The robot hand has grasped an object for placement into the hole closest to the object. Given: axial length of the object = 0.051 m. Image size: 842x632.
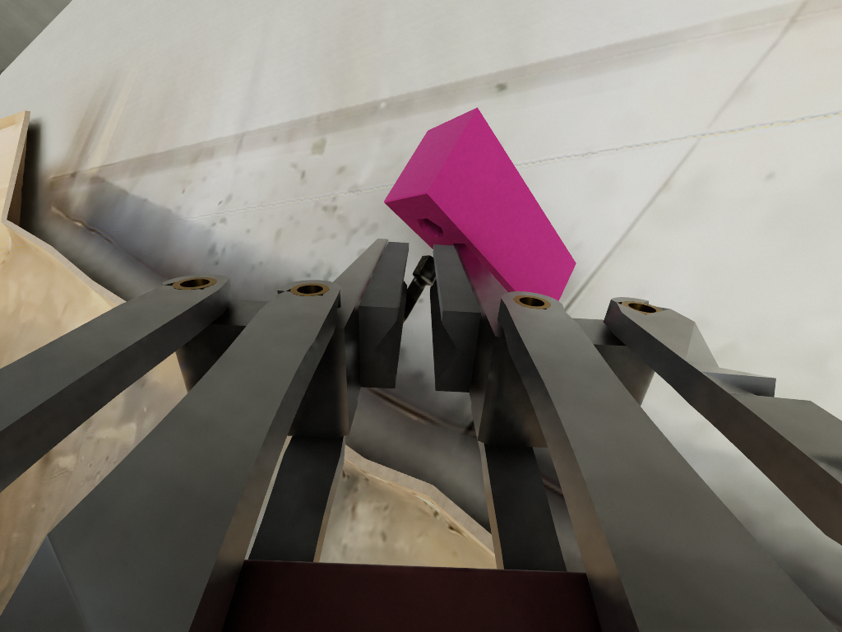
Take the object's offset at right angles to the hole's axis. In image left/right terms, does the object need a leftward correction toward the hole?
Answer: Yes
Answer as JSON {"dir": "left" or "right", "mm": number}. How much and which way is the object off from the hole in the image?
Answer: {"dir": "right", "mm": 6.9}
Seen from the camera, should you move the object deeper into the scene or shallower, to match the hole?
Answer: Deeper
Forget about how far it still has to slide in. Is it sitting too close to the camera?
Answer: Yes
